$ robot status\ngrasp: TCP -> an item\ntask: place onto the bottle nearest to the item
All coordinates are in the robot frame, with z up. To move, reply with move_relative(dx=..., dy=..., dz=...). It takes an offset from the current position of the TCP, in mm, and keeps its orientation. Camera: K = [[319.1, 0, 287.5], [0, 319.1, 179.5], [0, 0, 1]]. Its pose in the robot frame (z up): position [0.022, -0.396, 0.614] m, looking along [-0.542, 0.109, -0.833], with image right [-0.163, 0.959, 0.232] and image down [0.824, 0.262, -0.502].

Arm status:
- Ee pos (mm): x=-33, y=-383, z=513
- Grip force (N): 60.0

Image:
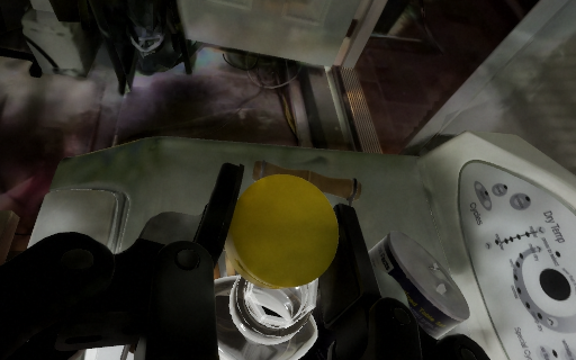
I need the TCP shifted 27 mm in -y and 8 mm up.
move_relative(dx=0, dy=-27, dz=8)
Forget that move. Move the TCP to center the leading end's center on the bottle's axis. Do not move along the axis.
move_relative(dx=9, dy=11, dz=0)
